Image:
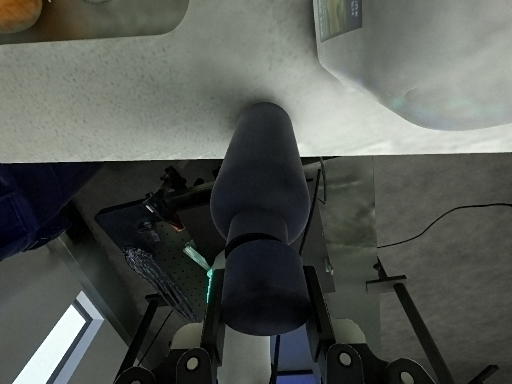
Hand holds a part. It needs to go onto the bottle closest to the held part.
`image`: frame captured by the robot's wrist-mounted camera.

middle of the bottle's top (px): [256, 256]
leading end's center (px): [263, 265]
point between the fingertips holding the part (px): [264, 275]
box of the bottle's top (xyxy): [224, 232, 289, 276]
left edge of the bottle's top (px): [224, 254]
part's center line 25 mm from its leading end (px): [265, 309]
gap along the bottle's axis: 3.8 mm
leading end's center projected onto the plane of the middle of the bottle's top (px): [263, 260]

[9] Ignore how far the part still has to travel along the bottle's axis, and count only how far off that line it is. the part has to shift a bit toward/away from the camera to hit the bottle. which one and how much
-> toward, 2.8 mm

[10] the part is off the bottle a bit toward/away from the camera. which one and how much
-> away, 2.8 mm

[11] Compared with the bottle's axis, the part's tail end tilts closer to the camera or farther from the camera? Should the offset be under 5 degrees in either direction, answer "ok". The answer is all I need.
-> ok

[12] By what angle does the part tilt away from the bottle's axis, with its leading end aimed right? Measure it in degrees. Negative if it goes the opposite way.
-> -3
